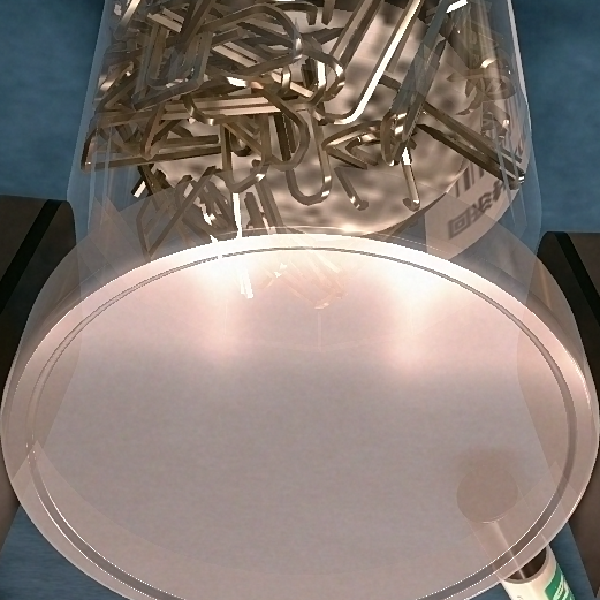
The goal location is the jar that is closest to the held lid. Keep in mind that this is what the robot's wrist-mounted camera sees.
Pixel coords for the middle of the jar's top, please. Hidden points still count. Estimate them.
(309, 230)
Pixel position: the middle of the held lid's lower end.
(309, 404)
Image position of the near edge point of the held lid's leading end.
(312, 163)
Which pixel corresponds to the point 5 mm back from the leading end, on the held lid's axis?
(308, 439)
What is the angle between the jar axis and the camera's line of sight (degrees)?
49
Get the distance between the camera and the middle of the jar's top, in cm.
12.1 cm
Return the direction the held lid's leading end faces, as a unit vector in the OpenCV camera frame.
[-0.07, -0.64, 0.77]
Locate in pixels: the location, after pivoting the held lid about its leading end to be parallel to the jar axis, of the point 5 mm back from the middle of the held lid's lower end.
(308, 447)
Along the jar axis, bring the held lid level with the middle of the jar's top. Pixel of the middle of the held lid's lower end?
(311, 230)
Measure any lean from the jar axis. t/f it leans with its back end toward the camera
true
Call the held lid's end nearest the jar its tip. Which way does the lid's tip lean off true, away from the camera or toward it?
Away
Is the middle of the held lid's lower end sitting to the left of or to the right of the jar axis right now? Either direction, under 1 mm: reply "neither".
neither
